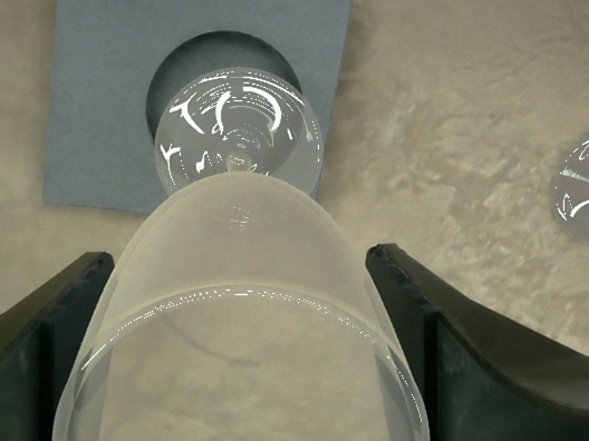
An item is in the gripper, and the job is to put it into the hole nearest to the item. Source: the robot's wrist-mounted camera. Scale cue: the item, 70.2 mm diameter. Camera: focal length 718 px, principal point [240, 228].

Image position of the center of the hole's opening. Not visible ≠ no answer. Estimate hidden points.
[225, 112]
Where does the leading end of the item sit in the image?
[239, 151]
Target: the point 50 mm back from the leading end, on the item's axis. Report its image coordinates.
[238, 181]
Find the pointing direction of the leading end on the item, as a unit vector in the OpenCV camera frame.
[0.00, -0.31, 0.95]
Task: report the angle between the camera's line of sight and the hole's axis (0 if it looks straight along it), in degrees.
9.5 deg
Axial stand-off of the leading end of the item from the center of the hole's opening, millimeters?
Hard to tell when looking along the axis: about 6 to 40 mm. A look from the side would settle it.
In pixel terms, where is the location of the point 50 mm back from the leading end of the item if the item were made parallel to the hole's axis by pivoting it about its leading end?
[256, 177]
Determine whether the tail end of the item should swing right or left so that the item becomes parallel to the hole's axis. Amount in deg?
Right, 7.1 deg
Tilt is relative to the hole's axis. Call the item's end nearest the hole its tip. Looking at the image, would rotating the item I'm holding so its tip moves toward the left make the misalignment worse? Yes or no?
No
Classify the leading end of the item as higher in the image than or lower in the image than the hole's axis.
Lower
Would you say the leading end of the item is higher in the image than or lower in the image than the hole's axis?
Lower
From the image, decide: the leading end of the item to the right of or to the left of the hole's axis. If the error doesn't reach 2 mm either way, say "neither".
Right
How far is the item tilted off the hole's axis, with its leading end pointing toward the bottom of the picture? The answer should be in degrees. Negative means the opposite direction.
-1.4
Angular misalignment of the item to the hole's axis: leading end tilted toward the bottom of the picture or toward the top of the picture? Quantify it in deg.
Up, 1.4 deg
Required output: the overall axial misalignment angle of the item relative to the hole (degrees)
7.2 deg
